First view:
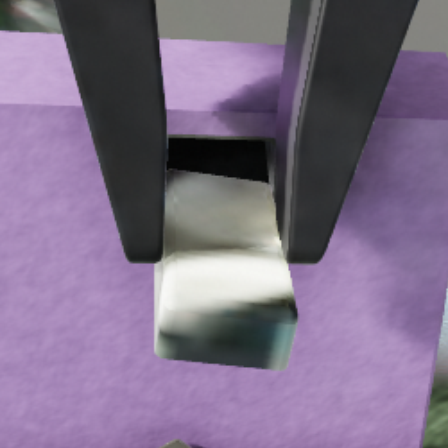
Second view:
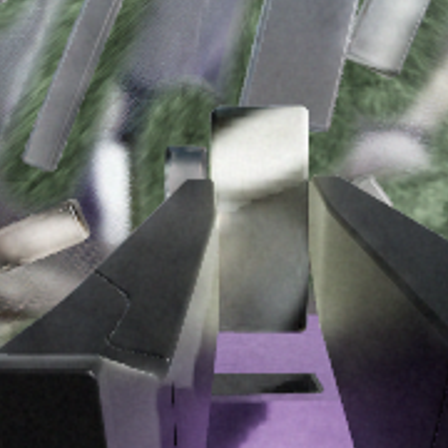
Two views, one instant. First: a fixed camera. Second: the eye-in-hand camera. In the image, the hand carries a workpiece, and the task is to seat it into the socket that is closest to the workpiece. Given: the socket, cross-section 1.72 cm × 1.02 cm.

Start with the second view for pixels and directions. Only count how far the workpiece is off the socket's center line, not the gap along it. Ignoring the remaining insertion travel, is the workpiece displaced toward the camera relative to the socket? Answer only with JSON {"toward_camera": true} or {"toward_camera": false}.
{"toward_camera": true}
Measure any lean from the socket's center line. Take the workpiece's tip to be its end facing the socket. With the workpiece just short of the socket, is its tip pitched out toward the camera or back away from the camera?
Back away from the camera
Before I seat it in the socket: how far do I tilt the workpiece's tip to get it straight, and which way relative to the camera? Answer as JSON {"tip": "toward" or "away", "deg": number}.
{"tip": "toward", "deg": 5}
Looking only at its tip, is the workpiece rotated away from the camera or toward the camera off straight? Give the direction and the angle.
Away from the camera, 5°
